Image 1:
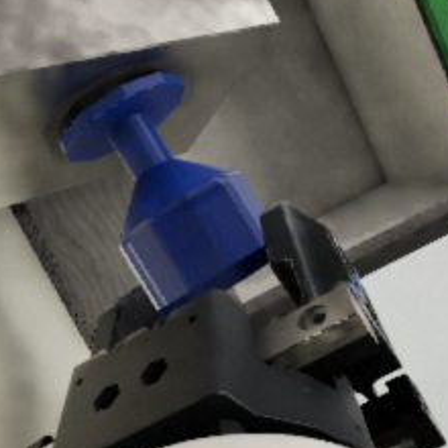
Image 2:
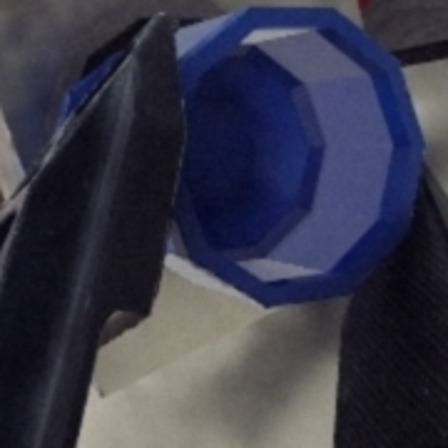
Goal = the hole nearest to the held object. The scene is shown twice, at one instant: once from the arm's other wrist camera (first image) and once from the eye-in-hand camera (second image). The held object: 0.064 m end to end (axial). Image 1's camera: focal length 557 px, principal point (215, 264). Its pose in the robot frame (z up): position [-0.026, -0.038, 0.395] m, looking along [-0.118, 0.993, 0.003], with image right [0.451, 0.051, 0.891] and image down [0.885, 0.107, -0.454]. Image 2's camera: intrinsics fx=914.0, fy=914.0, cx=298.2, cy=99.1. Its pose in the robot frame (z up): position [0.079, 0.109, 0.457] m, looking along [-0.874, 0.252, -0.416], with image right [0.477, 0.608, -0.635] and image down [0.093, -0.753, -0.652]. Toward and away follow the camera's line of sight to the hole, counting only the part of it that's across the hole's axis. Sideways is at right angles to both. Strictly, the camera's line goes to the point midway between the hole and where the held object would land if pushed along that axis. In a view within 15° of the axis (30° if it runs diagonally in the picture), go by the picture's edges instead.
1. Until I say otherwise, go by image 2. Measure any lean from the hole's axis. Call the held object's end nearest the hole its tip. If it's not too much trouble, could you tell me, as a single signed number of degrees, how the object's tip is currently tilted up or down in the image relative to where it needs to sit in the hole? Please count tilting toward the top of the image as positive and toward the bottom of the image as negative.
-7.7°
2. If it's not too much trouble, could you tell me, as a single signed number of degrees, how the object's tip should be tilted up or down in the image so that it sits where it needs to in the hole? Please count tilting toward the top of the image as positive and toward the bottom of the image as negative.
+7.7°
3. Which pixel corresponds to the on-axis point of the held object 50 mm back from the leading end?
(260, 153)
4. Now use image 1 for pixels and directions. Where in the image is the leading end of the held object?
(120, 114)
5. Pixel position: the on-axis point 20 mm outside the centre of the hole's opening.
(146, 164)
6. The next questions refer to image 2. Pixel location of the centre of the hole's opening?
(171, 117)
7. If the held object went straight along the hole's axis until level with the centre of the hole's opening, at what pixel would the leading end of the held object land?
(145, 148)
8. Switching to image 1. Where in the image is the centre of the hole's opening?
(120, 112)
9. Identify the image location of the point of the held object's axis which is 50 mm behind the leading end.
(203, 249)
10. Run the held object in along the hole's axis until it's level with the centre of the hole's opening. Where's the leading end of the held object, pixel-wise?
(113, 102)
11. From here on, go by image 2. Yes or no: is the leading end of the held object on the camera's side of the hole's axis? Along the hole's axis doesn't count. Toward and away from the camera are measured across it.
Yes
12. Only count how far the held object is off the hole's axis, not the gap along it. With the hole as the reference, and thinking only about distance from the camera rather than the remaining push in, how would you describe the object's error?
Closer to the camera than the target
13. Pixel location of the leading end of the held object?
(152, 151)
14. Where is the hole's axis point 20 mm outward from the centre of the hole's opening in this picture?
(206, 129)
